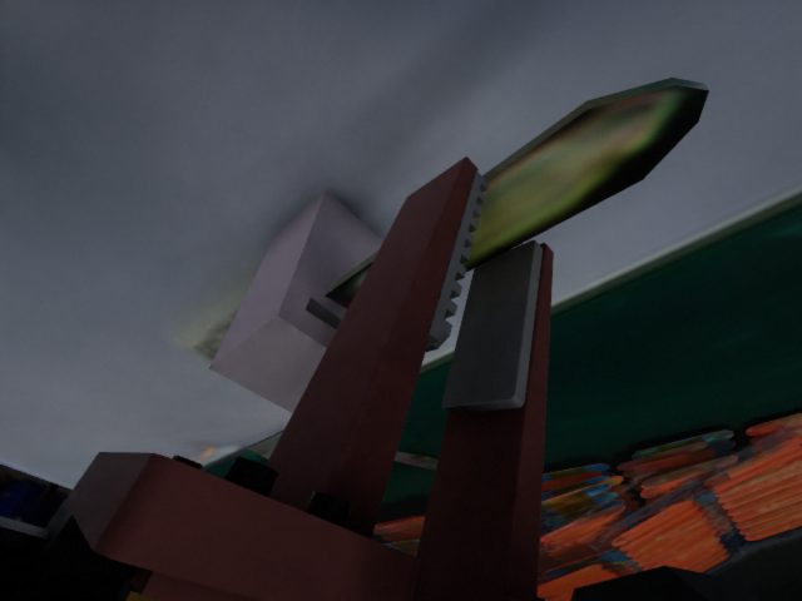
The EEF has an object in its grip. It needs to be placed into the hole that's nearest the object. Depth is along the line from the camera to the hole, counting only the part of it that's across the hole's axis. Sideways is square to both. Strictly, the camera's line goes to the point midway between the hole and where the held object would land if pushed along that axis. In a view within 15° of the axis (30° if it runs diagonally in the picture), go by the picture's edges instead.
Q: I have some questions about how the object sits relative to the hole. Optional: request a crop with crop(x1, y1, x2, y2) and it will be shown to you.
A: crop(260, 120, 590, 450)
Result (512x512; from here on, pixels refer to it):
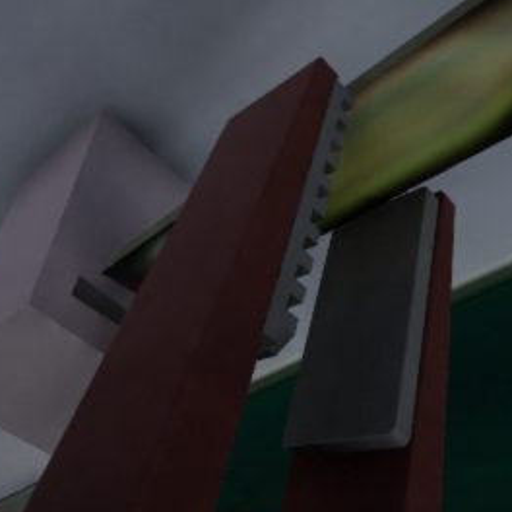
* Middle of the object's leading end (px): [139, 289]
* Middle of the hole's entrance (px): [112, 311]
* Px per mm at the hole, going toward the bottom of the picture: 4.8
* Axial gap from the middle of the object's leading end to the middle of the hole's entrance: 9 mm
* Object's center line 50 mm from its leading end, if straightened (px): [345, 143]
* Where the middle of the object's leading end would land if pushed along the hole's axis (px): [111, 308]
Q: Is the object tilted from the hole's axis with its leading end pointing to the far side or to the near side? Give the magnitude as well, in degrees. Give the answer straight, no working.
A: Far side, 9.7°
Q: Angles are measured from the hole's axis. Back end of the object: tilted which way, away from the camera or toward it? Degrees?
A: Toward the camera, 9.7°
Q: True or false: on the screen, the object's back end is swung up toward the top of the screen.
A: False
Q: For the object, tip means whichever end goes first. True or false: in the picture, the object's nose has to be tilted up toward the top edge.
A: False
